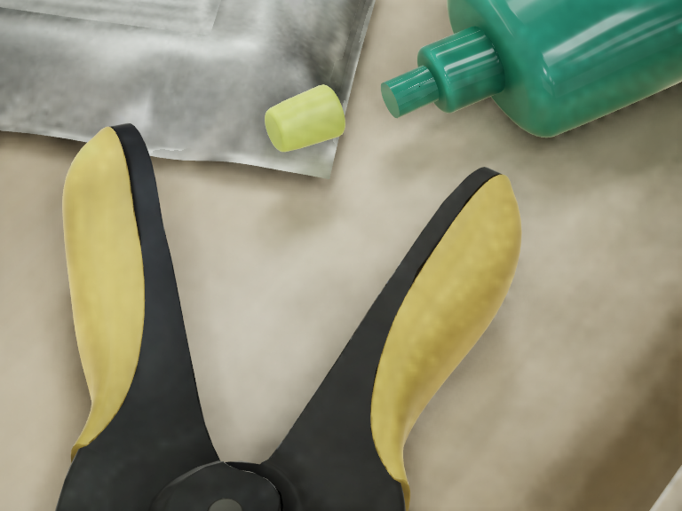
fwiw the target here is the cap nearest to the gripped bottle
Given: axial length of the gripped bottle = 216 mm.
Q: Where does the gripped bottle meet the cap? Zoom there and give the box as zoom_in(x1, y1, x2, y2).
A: zoom_in(300, 20, 510, 230)
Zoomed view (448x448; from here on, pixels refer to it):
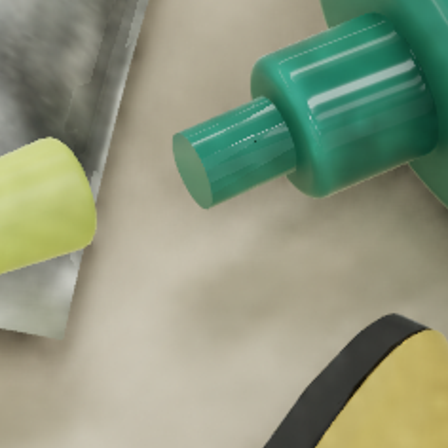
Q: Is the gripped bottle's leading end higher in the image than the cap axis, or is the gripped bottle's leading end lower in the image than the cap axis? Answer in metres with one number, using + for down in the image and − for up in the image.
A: 0.002
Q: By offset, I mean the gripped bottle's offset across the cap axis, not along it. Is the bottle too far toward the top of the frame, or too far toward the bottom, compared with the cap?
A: Too far toward the bottom
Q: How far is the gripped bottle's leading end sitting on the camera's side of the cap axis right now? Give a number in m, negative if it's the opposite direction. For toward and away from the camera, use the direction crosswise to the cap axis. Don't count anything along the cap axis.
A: -0.003
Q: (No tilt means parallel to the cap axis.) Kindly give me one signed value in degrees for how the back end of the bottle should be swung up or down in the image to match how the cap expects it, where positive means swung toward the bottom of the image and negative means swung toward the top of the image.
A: +3°
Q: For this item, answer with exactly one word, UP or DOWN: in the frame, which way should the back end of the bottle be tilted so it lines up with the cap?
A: DOWN
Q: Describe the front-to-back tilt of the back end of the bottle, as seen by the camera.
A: Leaning toward the camera
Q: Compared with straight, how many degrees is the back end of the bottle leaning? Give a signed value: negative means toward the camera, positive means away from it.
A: -5°
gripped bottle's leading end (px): [191, 171]
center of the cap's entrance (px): [71, 190]
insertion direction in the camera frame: [-0.88, 0.35, -0.34]
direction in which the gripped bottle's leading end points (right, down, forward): [-0.88, 0.40, -0.24]
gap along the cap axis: 0.015 m
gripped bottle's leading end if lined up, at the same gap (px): [195, 145]
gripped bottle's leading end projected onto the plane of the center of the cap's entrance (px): [68, 216]
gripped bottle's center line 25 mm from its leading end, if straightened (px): [395, 96]
